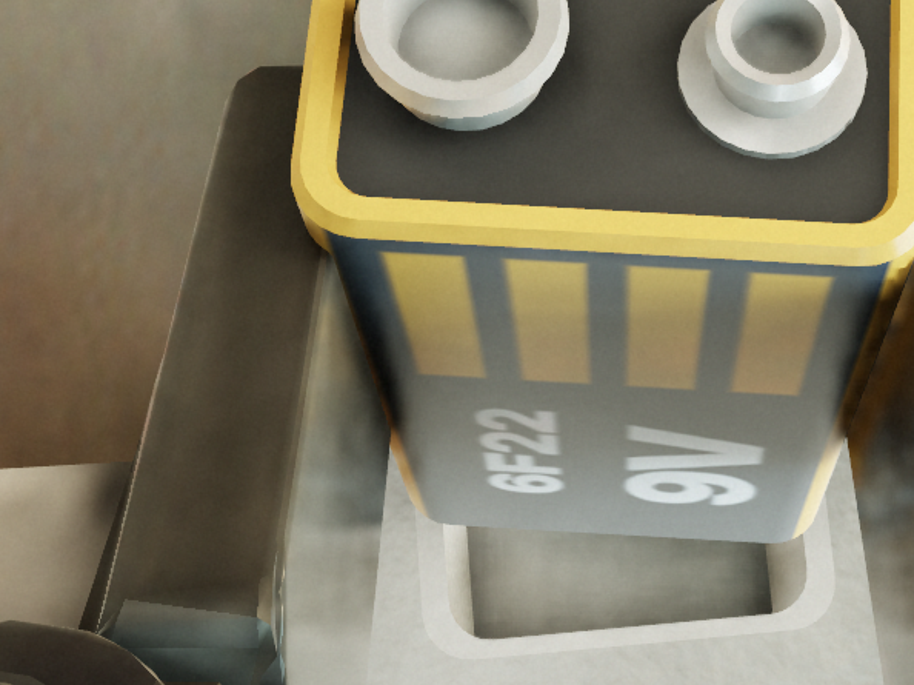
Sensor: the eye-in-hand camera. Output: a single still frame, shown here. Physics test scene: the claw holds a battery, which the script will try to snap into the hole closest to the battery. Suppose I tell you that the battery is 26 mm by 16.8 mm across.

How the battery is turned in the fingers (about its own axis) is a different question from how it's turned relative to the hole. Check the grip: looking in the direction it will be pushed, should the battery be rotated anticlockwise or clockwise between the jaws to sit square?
It should be rotated anticlockwise between the jaws.
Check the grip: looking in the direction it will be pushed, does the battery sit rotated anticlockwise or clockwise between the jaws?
It sits rotated clockwise between the jaws.
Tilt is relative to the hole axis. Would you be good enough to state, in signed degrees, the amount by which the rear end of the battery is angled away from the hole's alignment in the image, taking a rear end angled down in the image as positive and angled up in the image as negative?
-6.2°
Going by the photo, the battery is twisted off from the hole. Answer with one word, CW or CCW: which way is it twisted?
CW
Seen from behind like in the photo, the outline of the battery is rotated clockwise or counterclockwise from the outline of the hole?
clockwise
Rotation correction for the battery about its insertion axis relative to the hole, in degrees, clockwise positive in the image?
-8.6
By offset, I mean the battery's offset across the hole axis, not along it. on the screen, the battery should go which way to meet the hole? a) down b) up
a
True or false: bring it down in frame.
True
